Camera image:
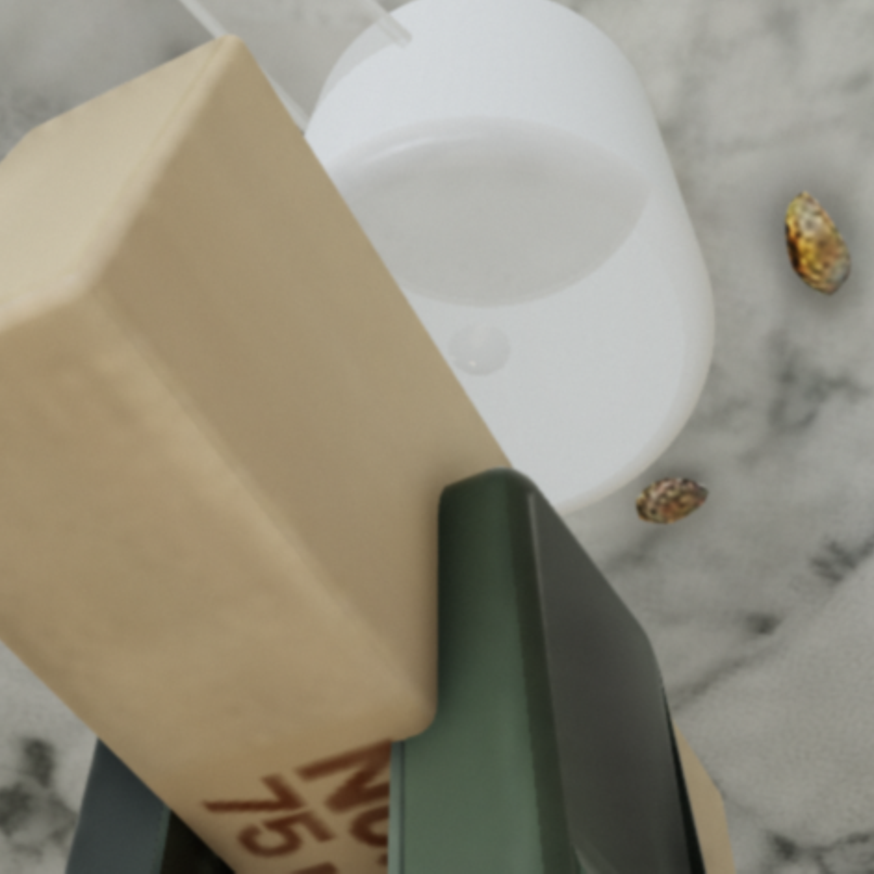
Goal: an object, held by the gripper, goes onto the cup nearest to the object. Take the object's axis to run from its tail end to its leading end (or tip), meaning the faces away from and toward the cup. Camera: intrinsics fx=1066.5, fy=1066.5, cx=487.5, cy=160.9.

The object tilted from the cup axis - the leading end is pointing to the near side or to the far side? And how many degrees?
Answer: 4° to the near side

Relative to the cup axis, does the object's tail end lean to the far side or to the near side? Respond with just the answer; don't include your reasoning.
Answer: Far side

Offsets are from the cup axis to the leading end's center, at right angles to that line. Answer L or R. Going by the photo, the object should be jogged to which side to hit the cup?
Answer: R

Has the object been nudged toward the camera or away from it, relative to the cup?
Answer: Toward it

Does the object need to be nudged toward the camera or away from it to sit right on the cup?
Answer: Away from it
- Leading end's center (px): [437, 520]
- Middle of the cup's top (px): [477, 354]
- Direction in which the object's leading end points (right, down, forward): [0.01, -0.45, 0.89]
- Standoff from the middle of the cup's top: 25 mm
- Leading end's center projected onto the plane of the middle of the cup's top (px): [451, 331]
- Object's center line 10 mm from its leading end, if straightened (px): [428, 634]
